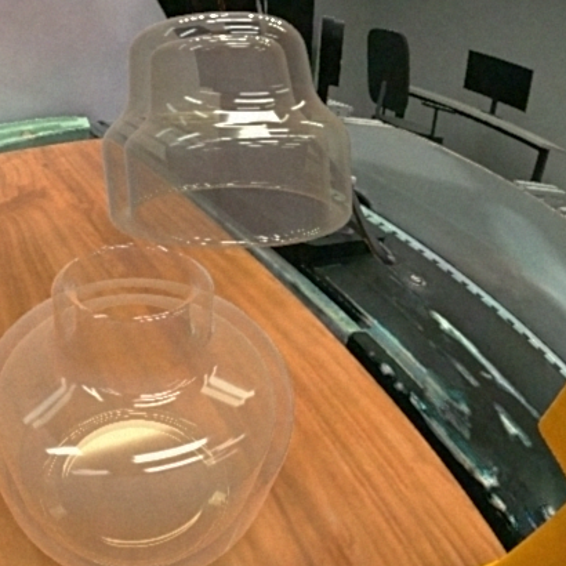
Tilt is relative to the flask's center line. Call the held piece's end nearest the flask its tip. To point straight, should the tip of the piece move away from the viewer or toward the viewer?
away
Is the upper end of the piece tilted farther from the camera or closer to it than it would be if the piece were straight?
farther
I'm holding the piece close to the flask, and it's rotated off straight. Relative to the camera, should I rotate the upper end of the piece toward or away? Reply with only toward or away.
toward
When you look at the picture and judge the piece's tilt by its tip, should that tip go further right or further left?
The tip should go further left.
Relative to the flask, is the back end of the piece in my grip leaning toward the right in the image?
No
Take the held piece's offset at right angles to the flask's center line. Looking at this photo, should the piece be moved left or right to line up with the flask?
It should be moved left.
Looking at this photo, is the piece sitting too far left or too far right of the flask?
It's sitting too far right.
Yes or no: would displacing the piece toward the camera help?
No
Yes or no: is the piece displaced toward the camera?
Yes
